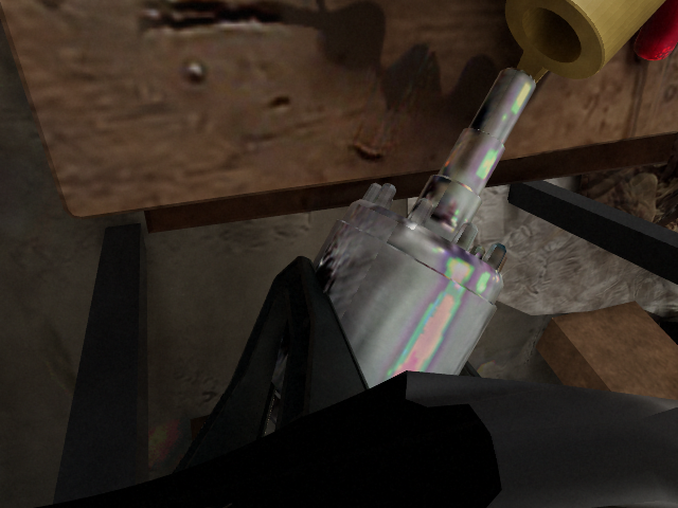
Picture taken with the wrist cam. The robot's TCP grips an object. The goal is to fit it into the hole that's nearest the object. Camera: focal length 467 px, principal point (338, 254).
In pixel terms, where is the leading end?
(519, 77)

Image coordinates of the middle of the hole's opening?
(550, 36)

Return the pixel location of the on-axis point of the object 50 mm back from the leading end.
(436, 224)

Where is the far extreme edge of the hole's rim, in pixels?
(538, 50)

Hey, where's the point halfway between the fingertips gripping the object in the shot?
(362, 304)

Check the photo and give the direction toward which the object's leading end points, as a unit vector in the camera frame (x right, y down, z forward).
[0.49, -0.87, -0.04]

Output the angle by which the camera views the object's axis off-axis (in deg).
65°

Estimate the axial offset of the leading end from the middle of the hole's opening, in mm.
10.0 mm

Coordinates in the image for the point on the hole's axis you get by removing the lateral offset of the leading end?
(525, 63)

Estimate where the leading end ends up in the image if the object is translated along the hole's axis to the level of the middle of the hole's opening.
(543, 51)

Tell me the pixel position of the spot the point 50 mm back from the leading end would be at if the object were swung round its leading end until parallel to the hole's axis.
(403, 202)

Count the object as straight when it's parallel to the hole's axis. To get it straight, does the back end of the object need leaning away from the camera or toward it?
Away from the camera

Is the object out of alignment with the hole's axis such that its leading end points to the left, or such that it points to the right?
Left

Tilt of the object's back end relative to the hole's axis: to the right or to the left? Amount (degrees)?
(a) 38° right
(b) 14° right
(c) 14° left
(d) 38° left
b

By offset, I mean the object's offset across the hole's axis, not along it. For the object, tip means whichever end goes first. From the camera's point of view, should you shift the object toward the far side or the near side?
The near side

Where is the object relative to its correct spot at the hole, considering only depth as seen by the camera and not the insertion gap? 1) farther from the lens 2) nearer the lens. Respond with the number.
1
